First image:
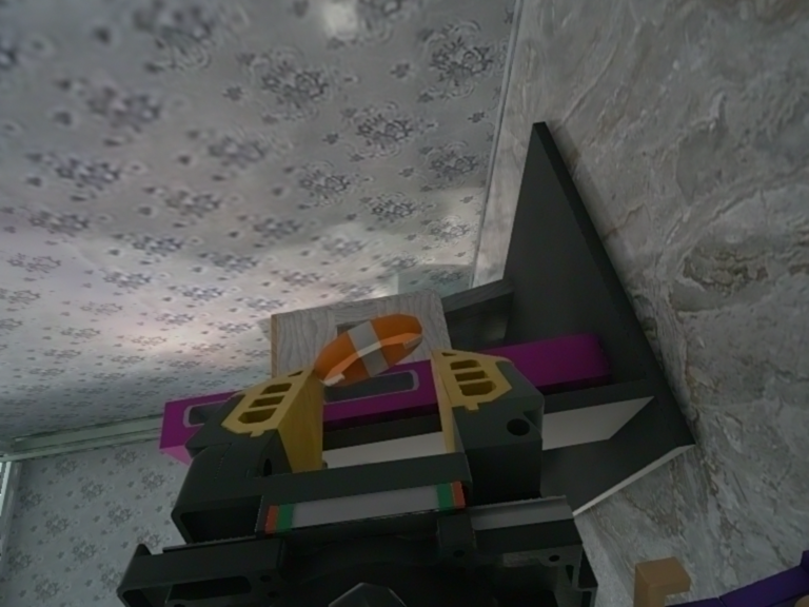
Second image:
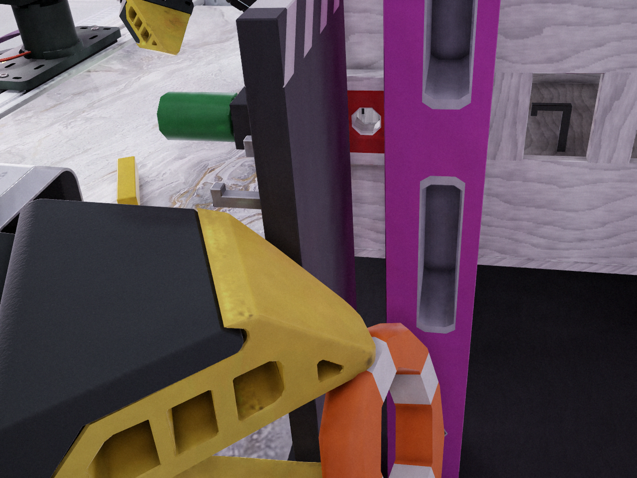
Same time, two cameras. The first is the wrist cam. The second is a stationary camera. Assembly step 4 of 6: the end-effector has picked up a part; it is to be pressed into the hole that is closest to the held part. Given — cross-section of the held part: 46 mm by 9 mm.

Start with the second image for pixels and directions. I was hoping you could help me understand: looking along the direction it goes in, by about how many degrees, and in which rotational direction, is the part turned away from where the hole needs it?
17° counterclockwise
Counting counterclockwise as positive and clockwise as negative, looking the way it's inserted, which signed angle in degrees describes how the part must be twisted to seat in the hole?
-17°
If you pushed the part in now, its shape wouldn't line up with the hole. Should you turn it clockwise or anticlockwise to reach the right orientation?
Turn it clockwise.
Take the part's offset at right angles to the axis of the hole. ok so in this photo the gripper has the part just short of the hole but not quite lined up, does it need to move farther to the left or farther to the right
farther to the right
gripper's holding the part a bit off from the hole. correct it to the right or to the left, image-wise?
to the right
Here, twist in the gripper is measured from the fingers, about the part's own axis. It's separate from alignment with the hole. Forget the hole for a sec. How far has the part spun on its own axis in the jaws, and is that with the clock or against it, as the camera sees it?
19 degrees against the clock
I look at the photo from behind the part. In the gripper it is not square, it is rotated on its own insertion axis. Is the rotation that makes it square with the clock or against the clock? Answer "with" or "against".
with
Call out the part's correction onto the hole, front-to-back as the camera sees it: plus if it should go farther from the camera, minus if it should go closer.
-7.4 mm
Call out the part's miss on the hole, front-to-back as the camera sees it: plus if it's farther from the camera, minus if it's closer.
+7.4 mm
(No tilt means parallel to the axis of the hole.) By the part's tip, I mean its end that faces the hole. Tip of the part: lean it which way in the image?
Left
